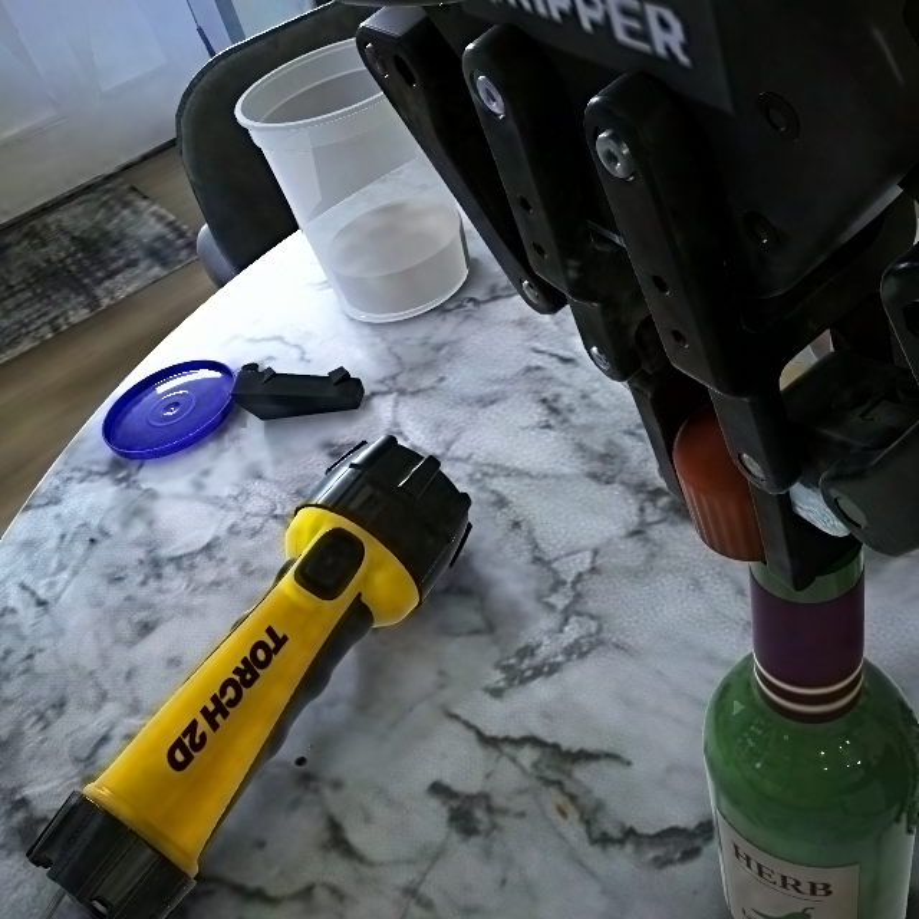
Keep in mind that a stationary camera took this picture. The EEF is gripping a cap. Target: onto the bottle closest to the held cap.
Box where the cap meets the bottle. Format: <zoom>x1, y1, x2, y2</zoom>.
<zoom>549, 330, 919, 700</zoom>
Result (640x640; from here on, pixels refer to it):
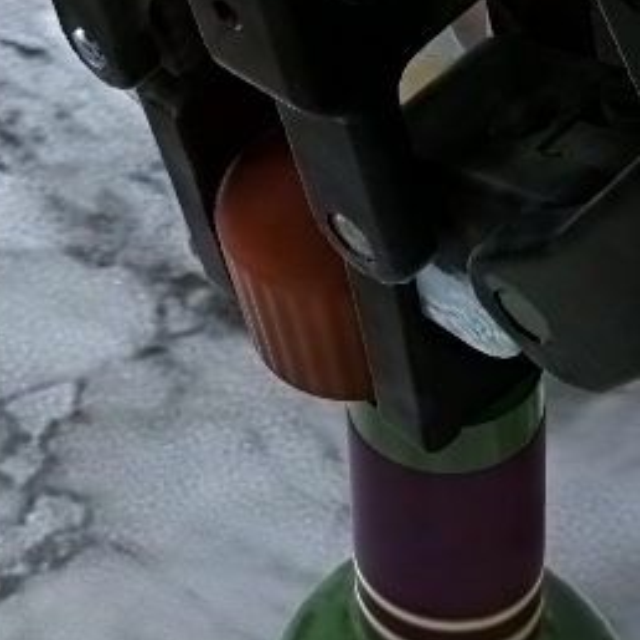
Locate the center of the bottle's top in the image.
(442, 355)
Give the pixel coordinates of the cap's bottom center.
(357, 310)
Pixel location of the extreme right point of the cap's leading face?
(471, 302)
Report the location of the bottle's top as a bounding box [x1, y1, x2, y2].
[344, 287, 544, 428]
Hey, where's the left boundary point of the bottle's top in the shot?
(343, 356)
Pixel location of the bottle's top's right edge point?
(545, 353)
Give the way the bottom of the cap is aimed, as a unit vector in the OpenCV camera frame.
[0.36, 0.59, 0.72]
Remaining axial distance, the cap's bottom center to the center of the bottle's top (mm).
3 mm
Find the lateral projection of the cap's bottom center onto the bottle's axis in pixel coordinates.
(442, 335)
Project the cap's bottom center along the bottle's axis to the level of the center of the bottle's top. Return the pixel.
(358, 329)
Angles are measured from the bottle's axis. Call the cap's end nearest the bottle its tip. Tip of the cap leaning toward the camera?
No
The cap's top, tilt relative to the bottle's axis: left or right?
left
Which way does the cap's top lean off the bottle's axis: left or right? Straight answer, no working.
left
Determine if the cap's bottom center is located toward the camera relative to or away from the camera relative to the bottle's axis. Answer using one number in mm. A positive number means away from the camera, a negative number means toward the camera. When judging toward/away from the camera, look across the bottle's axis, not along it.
+4
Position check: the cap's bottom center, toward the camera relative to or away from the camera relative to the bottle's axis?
away
